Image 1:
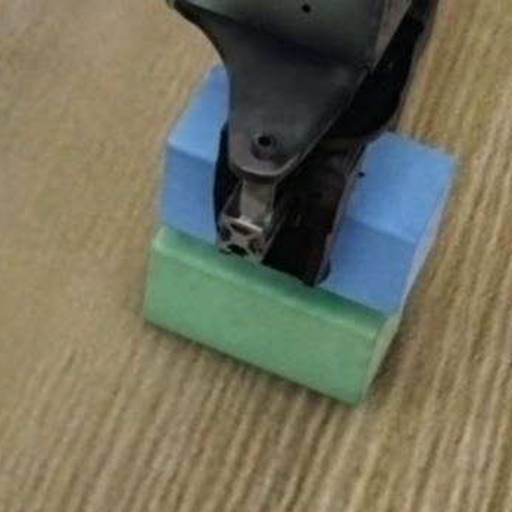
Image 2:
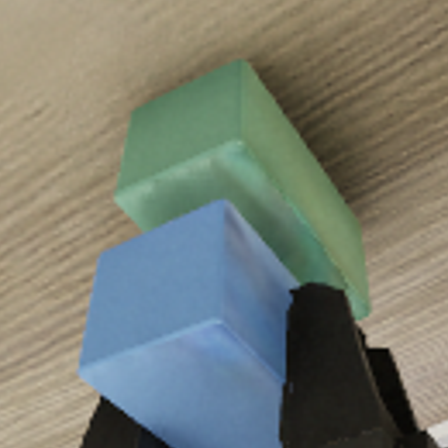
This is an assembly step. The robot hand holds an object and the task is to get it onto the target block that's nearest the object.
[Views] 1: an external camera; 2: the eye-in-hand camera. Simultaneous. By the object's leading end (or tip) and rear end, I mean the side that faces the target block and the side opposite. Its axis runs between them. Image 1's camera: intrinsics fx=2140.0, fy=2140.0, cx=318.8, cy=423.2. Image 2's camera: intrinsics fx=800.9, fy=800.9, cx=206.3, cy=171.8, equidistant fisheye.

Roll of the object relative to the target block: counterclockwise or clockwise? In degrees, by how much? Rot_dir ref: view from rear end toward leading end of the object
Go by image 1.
Clockwise, 1 degree
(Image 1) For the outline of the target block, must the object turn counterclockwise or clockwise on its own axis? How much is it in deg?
Counterclockwise, 1 degree
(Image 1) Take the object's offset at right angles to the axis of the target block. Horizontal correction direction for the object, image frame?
left
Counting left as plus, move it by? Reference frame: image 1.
2.2 mm
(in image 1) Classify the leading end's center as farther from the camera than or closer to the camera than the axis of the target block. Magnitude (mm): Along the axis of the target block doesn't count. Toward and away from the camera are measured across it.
Closer, 3.4 mm
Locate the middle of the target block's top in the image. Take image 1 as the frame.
(284, 246)
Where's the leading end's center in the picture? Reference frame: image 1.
(297, 229)
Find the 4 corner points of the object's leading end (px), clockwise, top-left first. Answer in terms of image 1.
(203, 143), (437, 235), (395, 320), (154, 223)
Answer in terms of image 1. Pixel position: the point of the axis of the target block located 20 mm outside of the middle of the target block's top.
(294, 191)
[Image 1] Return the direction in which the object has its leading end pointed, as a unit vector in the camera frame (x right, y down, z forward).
[-0.14, 0.57, 0.81]
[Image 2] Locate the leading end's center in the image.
(246, 316)
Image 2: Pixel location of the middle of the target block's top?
(251, 263)
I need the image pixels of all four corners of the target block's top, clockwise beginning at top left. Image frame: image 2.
(106, 201), (232, 137), (377, 315), (265, 357)
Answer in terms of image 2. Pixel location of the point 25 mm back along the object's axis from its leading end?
(245, 423)
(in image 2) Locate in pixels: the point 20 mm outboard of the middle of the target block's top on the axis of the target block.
(250, 340)
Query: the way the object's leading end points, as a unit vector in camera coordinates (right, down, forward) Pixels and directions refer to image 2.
[0.04, -0.65, 0.76]
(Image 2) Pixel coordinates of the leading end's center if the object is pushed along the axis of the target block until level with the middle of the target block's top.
(247, 276)
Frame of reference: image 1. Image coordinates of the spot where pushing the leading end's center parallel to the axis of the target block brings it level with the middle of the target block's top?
(291, 259)
